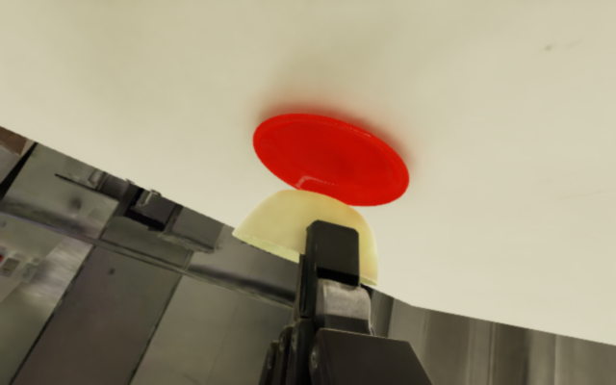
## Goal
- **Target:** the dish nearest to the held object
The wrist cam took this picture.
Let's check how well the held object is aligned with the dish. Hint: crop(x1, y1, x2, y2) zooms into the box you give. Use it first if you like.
crop(210, 10, 500, 300)
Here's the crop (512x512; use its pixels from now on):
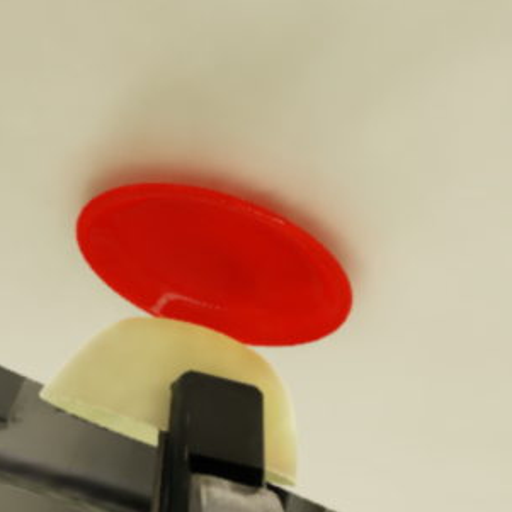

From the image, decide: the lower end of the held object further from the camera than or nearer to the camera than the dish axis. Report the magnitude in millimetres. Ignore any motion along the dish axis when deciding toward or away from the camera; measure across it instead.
nearer, 3.8 mm

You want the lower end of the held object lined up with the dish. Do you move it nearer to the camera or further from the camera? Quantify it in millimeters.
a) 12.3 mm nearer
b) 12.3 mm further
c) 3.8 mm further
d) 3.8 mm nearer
c

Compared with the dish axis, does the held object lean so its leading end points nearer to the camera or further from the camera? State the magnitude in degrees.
nearer, 5 degrees

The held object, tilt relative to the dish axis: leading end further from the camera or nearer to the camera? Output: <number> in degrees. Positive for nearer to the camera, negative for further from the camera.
5

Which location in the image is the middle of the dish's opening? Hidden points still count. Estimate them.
[205, 280]

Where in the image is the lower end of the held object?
[201, 339]

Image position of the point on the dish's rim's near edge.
[226, 208]

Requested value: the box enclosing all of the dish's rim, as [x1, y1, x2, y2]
[86, 197, 335, 337]

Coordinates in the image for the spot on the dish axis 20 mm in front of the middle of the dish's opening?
[188, 331]

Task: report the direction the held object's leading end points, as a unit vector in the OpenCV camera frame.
[0.32, -0.90, 0.28]

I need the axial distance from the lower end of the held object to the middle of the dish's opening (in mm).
22.8 mm

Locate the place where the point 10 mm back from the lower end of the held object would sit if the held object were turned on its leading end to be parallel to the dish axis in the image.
[192, 367]

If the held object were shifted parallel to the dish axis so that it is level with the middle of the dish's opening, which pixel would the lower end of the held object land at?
[220, 280]
